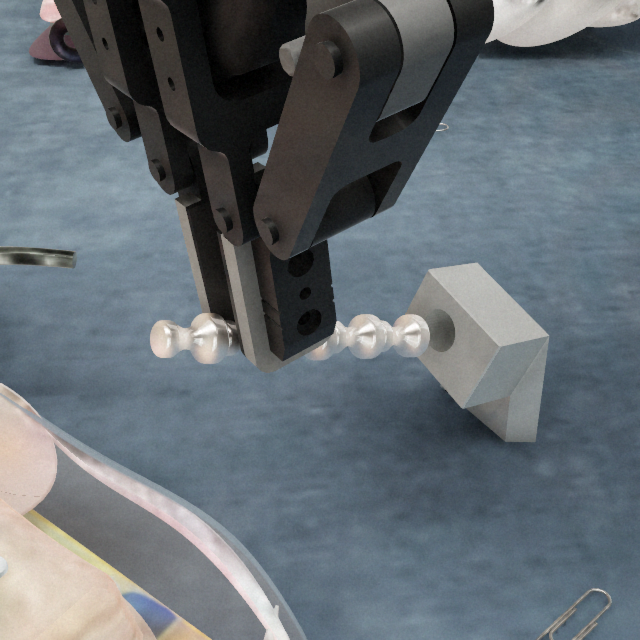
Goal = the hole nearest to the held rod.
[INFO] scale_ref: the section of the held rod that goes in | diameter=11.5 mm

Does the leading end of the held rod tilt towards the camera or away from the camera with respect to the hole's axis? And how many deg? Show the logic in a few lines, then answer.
Leading end at (416, 335)
50 mm back along its center line: (266, 338)
If it were straight, that would be at (267, 365)
The difference has a component of 3.2 px towards the camera
At about 2.39 px/mm, that's 3.2 / 2.39 = 1.3 mm
Its back end leans asin(1.3 / 50) = 1° that way, so its leading end points away from the camera
Final answer: 1° away
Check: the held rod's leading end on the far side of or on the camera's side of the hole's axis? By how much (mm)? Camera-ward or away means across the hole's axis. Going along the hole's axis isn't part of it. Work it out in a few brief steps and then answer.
Leading end at (416, 335), hole at (439, 330)
Gap along the axis ≈ 12.6 mm
Pushed straight in, it lands at (448, 329)
Its miss has a component of 9.1 px towards the camera
Scale that way ≈ 2.55 px/mm
Offset = 9.1 / 2.55 = 3.6 mm
Final answer: 3.6 mm to the camera's side
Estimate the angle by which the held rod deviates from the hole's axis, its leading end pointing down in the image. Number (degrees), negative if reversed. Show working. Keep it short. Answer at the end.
Leading end at (416, 335)
50 mm back along its center line: (266, 338)
If it were straight, that would be at (267, 365)
The difference has a component of 26.6 px up in the image
At about 4.18 px/mm, that's 26.6 / 4.18 = 6.4 mm
Its back end leans asin(6.4 / 50) = 7° that way, so its leading end points down in the image
Final answer: 7
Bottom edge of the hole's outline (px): (443, 351)
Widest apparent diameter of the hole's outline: 43 px
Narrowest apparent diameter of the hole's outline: 31 px
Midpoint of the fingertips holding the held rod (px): (266, 308)
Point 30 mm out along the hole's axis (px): (359, 346)
